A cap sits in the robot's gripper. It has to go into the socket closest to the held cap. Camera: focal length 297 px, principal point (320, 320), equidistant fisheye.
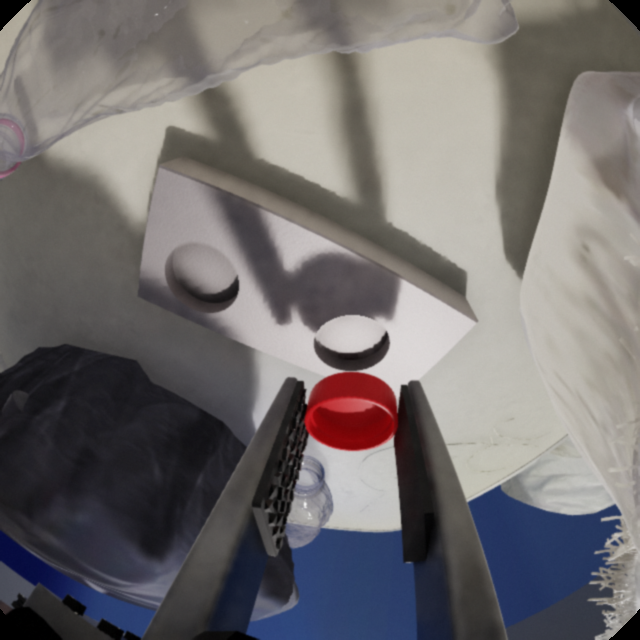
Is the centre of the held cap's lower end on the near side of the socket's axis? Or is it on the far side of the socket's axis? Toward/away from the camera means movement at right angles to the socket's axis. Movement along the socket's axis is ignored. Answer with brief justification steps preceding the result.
Leading end at (352, 401), socket at (351, 345)
Gap along the axis ≈ 26.4 mm
Pushed straight in, it lands at (351, 349)
Its miss has a component of 3.7 px to the far side
Scale that way ≈ 1.78 px/mm
Offset = 3.7 / 1.78 = 2.1 mm
Answer: far side
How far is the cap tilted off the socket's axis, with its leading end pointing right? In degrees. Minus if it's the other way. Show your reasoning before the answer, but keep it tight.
Leading end at (352, 401)
10 mm back along its center line: (351, 424)
If it were straight, that would be at (352, 425)
The difference has a component of 1.7 px left
At about 3.06 px/mm, that's 1.7 / 3.06 = 0.6 mm
Its tail end leans asin(0.6 / 10) = 3° that way, so its leading end points right
Answer: +3
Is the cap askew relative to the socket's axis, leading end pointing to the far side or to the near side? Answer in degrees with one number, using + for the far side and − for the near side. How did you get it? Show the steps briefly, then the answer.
If it were straight, the cap would be seen about 54° from end-on
It's seen about 49° from end-on
Its tail end leans 54 - 49 = 5° to the near side, so its leading end points to the far side
Answer: +5
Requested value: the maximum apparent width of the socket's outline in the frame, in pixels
76 px
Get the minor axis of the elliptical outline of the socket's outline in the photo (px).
56 px
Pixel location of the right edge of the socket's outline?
(389, 344)
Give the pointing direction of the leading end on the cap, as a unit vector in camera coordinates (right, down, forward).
[0.13, -0.55, 0.83]
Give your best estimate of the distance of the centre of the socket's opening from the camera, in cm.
12.1 cm
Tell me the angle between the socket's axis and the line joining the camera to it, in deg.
43 deg
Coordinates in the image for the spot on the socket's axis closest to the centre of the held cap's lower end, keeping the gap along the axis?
(352, 397)
